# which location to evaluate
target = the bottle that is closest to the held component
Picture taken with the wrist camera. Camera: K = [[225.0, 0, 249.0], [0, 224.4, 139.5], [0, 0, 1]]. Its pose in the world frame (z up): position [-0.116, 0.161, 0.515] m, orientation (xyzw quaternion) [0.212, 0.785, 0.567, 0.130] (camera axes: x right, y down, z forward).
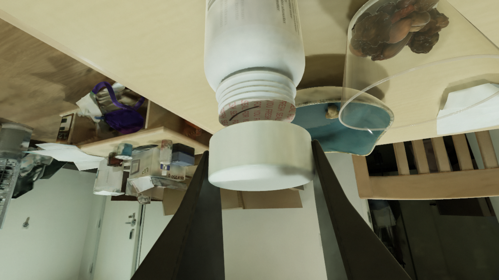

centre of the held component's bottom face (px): (259, 143)
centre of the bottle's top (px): (257, 118)
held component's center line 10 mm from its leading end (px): (260, 165)
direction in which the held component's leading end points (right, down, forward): [-0.03, -0.92, 0.40]
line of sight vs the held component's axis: 67 deg
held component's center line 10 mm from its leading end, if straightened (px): (261, 165)
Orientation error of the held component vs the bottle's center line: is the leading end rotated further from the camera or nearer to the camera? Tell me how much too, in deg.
5 deg further
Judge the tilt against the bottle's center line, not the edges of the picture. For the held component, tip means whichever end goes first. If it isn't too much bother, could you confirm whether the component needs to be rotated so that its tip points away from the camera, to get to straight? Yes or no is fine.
No
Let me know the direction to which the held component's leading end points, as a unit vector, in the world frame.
[0.03, 0.08, -1.00]
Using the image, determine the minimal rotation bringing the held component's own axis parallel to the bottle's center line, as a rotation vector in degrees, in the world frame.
[-4, 2, 0]
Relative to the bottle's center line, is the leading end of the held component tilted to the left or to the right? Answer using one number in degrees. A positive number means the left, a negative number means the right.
0
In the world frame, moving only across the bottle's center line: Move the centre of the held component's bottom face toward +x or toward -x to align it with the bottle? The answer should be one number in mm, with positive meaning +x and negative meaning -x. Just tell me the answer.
1.0
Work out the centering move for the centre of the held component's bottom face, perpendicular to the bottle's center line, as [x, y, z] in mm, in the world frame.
[1.0, 1.4, 0.0]
